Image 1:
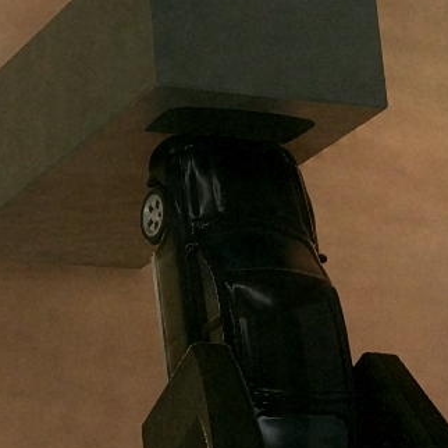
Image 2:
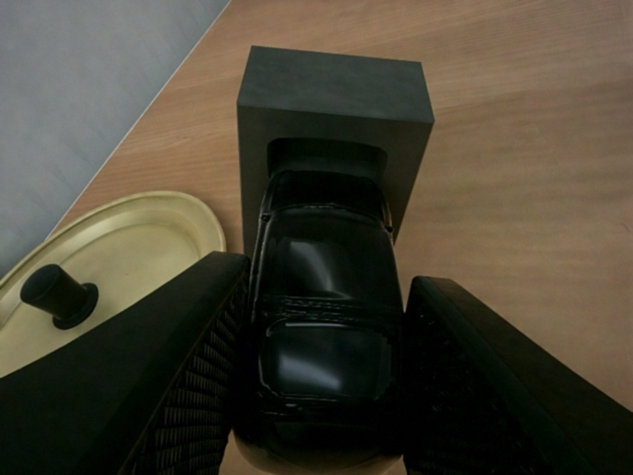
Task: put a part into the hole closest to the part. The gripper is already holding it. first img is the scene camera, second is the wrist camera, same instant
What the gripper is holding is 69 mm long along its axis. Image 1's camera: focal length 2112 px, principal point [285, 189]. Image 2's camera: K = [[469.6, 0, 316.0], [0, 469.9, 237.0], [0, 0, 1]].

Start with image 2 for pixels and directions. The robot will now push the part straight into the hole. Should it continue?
No. Tilt the part's back end 5° farther from the camera, pivoting on its leading end. Shift the part 5.2 mm closer to the camera. Then slide it straight in.
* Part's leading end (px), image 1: [220, 139]
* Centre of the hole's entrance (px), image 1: [233, 124]
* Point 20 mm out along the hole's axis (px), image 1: [243, 237]
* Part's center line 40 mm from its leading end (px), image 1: [250, 360]
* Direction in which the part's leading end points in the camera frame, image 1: [-0.13, -0.91, 0.38]
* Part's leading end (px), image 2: [325, 181]
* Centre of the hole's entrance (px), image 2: [326, 162]
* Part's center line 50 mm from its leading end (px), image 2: [321, 357]
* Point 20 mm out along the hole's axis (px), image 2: [324, 223]
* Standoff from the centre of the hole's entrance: 0.8 mm
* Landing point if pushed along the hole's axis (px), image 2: [325, 179]
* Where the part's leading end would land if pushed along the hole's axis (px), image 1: [220, 135]
